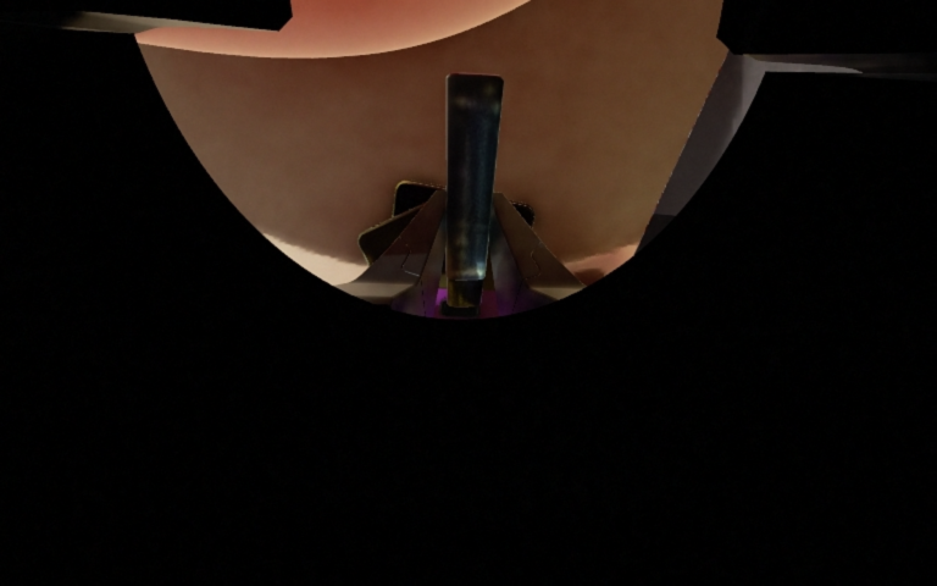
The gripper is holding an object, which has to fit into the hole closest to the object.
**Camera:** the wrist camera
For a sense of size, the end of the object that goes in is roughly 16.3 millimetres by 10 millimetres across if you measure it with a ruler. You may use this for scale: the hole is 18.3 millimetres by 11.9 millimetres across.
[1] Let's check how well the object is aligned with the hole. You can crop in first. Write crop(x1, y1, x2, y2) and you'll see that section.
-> crop(400, 200, 570, 370)
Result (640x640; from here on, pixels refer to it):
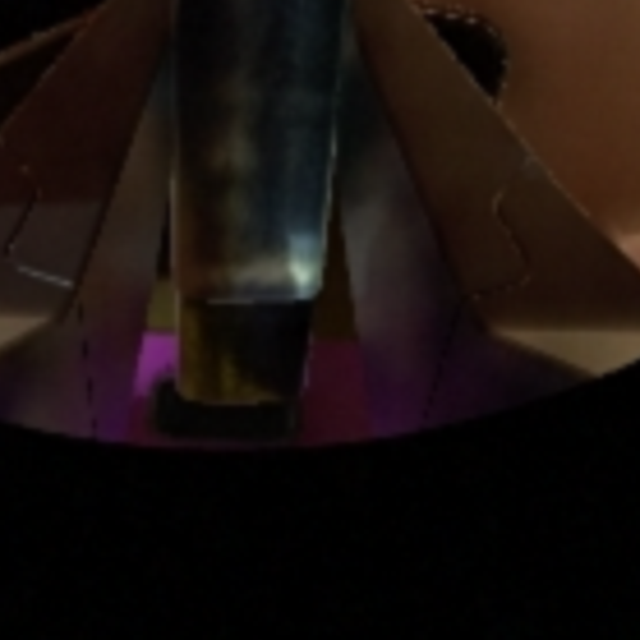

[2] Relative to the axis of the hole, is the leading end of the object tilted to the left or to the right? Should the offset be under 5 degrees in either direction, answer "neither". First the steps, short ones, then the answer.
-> Leading end at (240, 383)
30 mm back along its center line: (250, 177)
If it were straight, that would be at (248, 181)
The difference has a component of 2.0 px to the right
At about 8.95 px/mm, that's 2.0 / 8.95 = 0.2 mm
Its back end leans asin(0.2 / 30) = 0° that way
Answer: neither
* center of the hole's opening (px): (225, 407)
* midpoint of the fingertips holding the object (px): (245, 9)
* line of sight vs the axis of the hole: 47 degrees
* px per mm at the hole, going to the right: 7.5
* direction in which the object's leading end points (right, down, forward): [-0.05, 0.78, 0.62]
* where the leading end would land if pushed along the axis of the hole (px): (238, 419)
